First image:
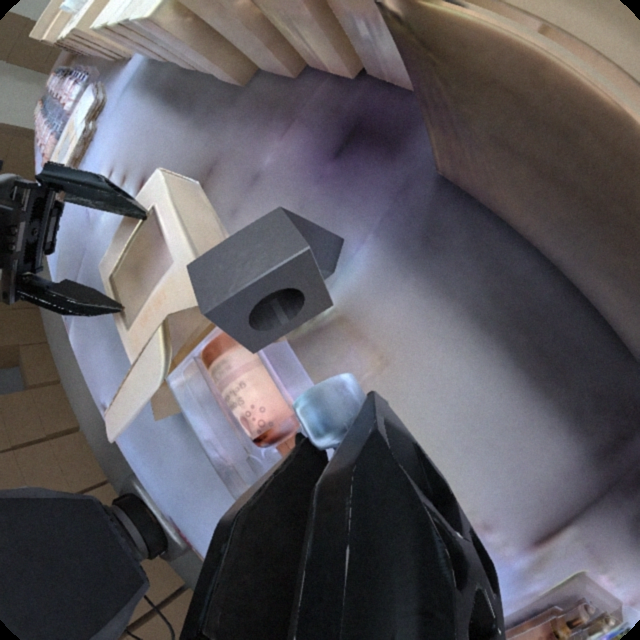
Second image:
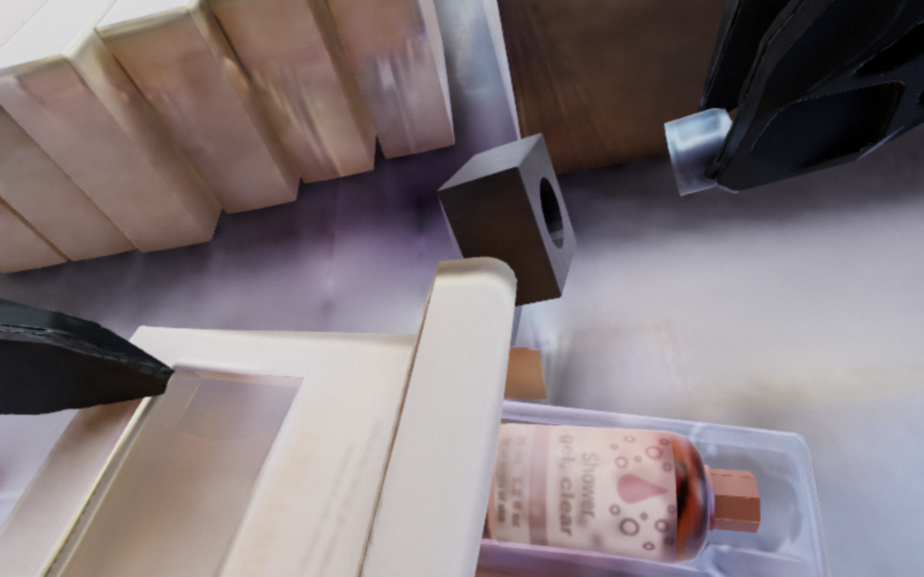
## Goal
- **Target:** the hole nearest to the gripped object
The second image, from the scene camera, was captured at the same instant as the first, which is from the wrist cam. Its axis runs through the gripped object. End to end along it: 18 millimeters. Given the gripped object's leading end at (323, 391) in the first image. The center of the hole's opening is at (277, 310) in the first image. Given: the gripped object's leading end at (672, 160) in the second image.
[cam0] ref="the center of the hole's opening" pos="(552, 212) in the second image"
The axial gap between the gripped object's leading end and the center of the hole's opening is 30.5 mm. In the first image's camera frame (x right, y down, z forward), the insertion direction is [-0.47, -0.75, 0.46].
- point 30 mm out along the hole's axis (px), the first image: (323, 394)
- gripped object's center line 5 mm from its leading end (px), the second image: (695, 153)
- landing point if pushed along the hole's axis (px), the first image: (273, 302)

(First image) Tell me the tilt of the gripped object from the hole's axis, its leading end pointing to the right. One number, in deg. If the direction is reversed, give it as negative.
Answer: 1
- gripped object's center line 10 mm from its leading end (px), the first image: (342, 426)

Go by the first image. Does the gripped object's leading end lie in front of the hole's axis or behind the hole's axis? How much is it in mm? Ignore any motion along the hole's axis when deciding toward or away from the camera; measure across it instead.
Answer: 5 mm in front

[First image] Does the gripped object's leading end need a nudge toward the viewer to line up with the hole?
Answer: no
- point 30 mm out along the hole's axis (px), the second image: (674, 180)
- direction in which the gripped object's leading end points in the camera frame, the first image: [-0.46, -0.75, 0.48]
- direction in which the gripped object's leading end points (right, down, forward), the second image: [-0.88, 0.20, 0.43]
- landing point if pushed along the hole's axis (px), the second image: (547, 195)
